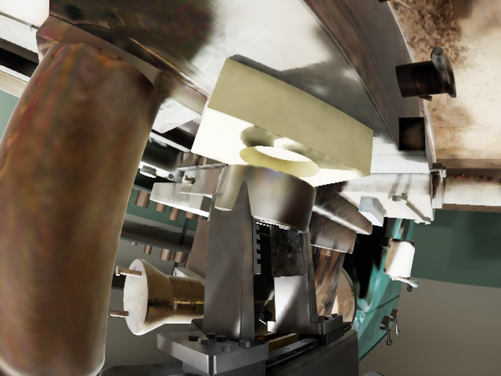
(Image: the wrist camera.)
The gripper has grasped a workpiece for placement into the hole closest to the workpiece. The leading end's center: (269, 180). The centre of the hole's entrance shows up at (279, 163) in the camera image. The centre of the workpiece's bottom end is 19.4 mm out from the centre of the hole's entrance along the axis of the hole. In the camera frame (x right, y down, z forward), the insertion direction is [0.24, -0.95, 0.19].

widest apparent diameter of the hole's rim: 83 px
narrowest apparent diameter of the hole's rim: 26 px
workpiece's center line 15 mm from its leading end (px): (262, 208)
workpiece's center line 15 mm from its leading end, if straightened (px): (262, 208)
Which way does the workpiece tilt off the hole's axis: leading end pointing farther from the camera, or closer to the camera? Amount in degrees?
1° closer
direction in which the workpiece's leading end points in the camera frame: [0.25, -0.95, 0.18]
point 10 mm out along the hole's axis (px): (275, 178)
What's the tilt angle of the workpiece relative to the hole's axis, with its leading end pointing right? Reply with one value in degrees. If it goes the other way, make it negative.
1
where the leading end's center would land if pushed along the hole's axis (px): (277, 147)
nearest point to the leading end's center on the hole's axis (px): (272, 192)
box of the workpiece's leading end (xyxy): [223, 163, 316, 194]
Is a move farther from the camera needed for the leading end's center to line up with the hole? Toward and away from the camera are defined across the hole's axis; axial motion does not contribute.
yes
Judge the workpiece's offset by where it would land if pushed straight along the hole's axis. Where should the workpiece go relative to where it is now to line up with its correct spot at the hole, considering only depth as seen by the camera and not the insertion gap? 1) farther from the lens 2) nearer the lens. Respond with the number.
1
